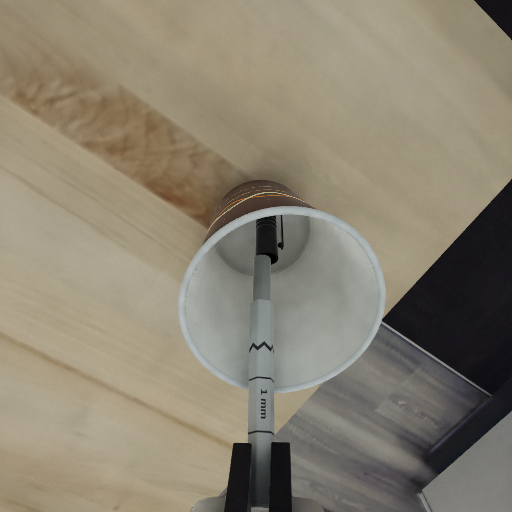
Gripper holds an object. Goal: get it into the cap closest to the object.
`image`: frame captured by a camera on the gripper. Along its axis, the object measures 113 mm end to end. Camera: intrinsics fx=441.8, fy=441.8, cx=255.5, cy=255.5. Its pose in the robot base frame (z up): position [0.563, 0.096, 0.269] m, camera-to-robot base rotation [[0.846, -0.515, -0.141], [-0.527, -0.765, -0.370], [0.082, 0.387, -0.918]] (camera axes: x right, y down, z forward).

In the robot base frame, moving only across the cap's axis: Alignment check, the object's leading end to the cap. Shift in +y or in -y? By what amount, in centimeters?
-y, 0.4 cm
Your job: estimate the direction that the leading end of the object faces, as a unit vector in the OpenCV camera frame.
[0.01, -0.82, 0.58]
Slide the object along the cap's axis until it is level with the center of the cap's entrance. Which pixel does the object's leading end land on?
(261, 255)
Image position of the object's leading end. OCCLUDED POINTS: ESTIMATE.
(261, 259)
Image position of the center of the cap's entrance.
(266, 259)
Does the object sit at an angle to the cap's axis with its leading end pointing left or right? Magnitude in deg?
right, 0.7 deg
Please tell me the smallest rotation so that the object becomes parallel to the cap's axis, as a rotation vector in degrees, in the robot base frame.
[0, 1, 0]
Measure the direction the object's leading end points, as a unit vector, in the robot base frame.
[0.35, 0.41, -0.84]
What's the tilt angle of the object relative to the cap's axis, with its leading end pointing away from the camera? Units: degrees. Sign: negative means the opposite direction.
0.0
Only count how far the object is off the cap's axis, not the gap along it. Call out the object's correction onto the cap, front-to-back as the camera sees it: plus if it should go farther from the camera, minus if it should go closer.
+3 mm
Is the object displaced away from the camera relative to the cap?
No
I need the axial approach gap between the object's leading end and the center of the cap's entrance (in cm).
0.2 cm
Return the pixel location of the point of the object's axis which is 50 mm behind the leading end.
(261, 349)
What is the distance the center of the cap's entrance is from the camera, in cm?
23.4 cm
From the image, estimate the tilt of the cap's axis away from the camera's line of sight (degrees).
55.2 deg
